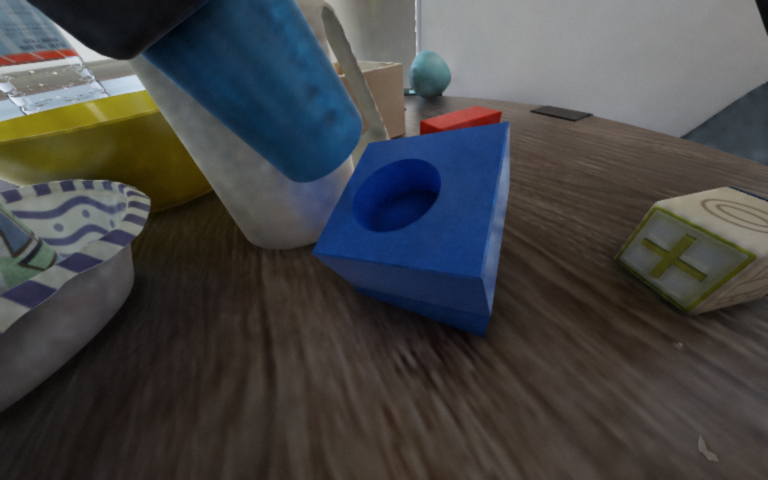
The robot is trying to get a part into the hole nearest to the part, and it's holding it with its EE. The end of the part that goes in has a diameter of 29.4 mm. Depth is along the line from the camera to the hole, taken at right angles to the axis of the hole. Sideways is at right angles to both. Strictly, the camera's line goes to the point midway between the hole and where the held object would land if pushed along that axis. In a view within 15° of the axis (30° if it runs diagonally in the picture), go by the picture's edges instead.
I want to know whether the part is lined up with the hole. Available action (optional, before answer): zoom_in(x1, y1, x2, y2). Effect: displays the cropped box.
zoom_in(180, 0, 510, 330)
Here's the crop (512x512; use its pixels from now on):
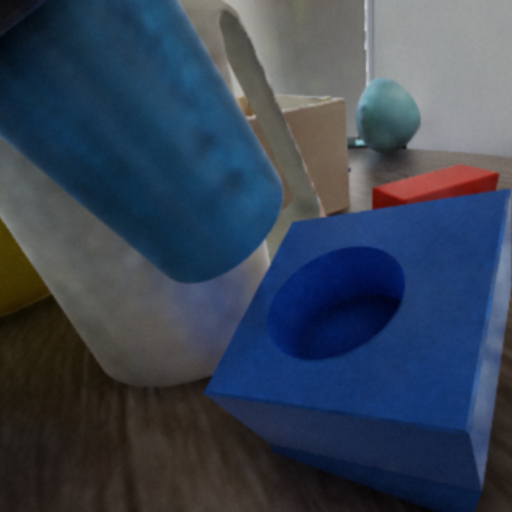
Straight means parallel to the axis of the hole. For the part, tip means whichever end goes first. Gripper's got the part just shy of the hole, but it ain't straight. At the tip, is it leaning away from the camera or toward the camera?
Away
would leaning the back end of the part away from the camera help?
yes
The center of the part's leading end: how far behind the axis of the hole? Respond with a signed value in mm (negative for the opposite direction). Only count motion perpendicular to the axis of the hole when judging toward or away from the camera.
11
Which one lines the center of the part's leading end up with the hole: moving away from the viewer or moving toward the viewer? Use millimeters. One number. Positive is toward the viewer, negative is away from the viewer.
11
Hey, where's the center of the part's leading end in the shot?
(219, 223)
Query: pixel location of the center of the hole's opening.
(331, 298)
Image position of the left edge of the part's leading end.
(162, 267)
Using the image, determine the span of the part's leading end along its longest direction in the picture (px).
149 px
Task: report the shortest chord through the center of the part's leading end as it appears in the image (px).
84 px
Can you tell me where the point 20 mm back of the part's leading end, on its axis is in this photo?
(139, 127)
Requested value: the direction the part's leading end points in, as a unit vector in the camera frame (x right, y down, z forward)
[0.40, 0.39, 0.83]
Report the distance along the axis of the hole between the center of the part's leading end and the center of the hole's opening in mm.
22 mm
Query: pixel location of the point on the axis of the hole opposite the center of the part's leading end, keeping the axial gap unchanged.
(284, 213)
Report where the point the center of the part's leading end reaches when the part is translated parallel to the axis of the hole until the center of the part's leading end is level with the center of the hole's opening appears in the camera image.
(274, 299)
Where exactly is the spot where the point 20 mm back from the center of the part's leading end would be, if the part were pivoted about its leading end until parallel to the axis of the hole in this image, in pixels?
(143, 118)
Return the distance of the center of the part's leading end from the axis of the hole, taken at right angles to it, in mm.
16 mm
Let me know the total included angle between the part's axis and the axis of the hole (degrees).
8°
